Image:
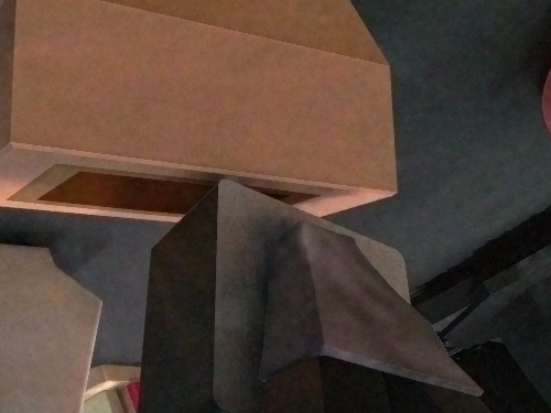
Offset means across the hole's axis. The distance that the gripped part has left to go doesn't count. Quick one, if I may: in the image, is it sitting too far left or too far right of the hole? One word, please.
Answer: right
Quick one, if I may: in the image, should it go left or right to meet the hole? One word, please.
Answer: left
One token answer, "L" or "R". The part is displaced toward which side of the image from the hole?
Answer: R
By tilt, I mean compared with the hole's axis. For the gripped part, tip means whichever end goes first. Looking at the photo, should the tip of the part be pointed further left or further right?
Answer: It should be pointed further left.
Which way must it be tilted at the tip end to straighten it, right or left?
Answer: left
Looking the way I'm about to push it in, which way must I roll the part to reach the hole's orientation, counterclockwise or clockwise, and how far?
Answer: Counterclockwise, 3°.
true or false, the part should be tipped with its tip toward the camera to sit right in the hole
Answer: true
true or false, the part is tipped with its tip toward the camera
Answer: false
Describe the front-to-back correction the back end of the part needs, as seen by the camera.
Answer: Leaning away from the camera
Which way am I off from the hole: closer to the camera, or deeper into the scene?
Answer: Closer to the camera.
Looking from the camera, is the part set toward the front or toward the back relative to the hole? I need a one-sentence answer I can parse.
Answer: It is set toward the front.
